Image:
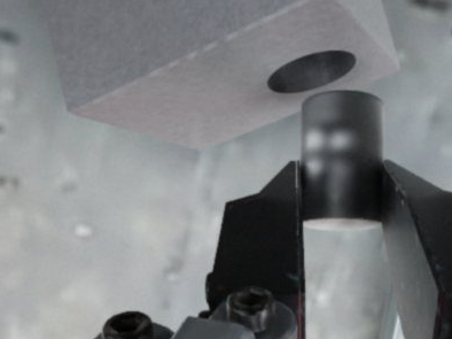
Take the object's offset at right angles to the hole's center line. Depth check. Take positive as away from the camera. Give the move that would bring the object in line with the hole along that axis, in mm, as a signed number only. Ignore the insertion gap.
-2.2

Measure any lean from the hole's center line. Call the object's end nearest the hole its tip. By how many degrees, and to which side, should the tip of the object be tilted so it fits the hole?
15° to the left

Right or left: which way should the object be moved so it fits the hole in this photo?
left

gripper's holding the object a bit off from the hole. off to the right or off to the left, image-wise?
to the right
